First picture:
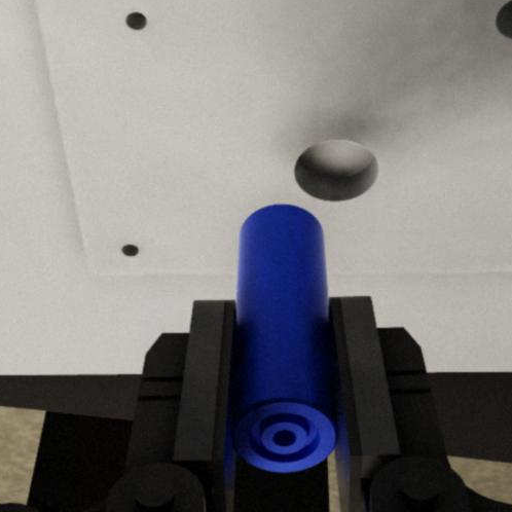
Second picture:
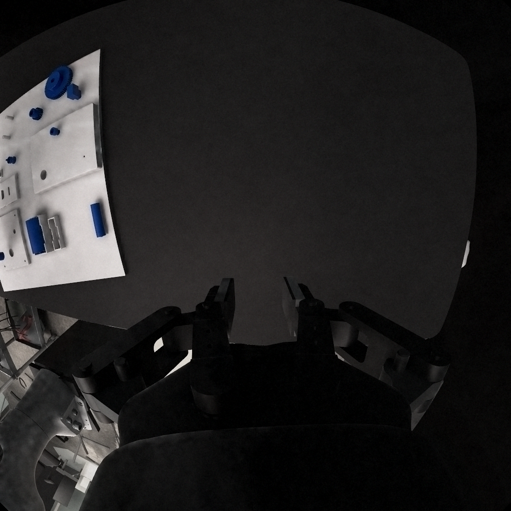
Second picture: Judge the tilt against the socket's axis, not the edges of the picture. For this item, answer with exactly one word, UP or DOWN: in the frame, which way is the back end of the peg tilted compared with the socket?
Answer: UP
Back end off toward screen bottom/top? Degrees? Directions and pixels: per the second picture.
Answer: Toward screen top, 9°
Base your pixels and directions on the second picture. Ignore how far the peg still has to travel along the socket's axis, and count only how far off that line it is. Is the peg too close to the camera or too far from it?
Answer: Too far
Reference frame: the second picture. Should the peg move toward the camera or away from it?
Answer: toward
